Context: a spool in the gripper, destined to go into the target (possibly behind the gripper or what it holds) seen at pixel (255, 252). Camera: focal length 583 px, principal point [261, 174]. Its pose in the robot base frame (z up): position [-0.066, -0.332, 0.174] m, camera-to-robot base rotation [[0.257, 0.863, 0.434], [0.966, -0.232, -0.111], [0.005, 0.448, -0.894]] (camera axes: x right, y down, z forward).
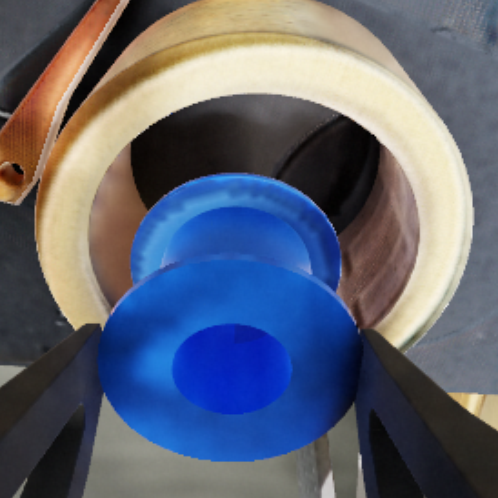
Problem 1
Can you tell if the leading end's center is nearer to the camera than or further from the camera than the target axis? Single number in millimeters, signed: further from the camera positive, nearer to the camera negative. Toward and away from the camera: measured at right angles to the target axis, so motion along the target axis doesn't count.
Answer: +3.4
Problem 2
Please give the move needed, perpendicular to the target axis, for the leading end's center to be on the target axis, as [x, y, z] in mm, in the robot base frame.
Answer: [-2.0, 5.1, 0.0]
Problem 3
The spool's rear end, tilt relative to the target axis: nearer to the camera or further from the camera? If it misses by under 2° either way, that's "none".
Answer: none
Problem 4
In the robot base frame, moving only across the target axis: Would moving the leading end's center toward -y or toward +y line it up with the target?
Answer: +y
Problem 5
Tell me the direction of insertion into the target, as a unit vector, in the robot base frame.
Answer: [0.00, 0.00, -1.00]
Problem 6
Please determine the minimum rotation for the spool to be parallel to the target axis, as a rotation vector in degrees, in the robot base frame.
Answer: [1, 0, 0]
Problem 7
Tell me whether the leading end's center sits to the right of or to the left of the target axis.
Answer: Left
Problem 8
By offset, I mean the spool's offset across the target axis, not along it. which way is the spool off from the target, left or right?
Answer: left
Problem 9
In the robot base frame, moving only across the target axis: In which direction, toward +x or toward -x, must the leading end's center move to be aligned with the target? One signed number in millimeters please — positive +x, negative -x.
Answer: -2.0
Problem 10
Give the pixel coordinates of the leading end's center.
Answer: [236, 266]
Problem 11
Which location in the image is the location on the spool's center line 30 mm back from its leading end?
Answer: [233, 355]
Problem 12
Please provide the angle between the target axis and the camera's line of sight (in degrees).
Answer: 34°
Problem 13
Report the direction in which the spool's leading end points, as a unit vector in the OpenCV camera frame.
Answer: [-0.02, -0.44, 0.90]
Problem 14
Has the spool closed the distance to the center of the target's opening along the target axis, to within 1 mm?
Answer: Yes
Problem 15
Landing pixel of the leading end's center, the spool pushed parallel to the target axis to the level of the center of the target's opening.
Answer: [236, 263]
